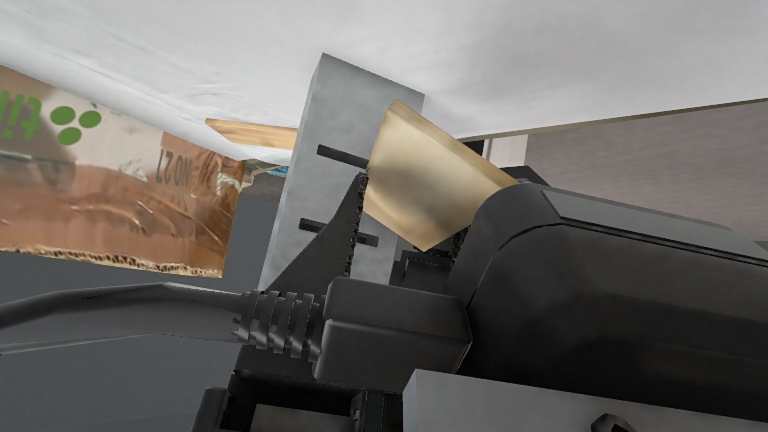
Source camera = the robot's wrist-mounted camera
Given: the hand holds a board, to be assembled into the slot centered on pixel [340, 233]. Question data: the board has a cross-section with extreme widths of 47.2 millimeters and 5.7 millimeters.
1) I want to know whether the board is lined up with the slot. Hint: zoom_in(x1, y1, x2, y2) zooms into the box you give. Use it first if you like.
zoom_in(250, 0, 660, 410)
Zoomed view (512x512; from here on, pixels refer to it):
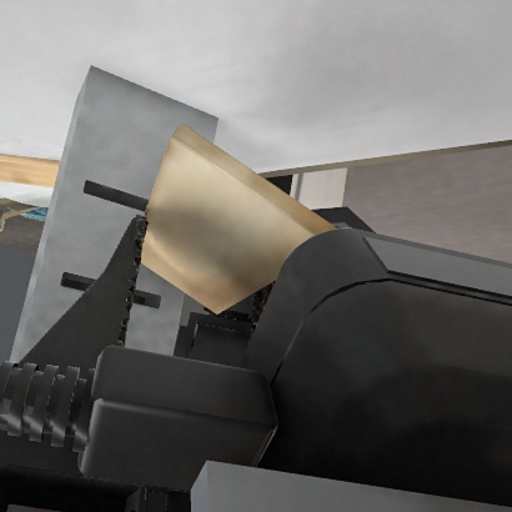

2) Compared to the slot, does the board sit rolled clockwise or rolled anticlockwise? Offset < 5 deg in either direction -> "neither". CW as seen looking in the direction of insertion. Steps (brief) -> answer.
Across its leading end, its midline runs from (132, 250) to (220, 310)
Matched to the slot, that would run from (124, 269) to (227, 290)
So it's rolled about 23° clockwise
Final answer: clockwise

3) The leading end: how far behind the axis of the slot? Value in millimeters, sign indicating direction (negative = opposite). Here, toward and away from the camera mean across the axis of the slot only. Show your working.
Leading end at (176, 280), slot at (112, 290)
Gap along the axis ≈ 18.0 mm
Pushed straight in, it lands at (162, 283)
Its miss has a component of 49.7 px away from the viewer
Scale that way ≈ 2.02 px/mm
Offset = 49.7 / 2.02 = 24.6 mm
Final answer: 24.6

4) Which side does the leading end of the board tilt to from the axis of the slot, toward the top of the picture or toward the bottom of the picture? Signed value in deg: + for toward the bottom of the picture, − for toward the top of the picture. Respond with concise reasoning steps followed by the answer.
Leading end at (176, 280)
50 mm back along its center line: (205, 245)
If it were straight, that would be at (233, 269)
The difference has a component of 28.4 px toward the top of the picture
At about 2.91 px/mm, that's 28.4 / 2.91 = 9.8 mm
Its back end leans asin(9.8 / 50) = 11° that way, so its leading end points toward the bottom of the picture
Final answer: 11

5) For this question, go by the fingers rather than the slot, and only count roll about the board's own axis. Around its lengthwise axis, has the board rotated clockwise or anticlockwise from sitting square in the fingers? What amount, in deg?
23 deg clockwise

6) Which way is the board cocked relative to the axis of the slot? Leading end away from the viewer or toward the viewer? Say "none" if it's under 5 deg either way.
away

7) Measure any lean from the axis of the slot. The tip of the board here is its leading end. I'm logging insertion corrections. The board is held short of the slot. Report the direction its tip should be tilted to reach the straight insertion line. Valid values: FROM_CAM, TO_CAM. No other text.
TO_CAM
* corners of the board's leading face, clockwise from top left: (136, 245), (223, 304), (217, 315), (129, 255)
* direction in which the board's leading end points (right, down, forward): [-0.18, 0.26, 0.95]
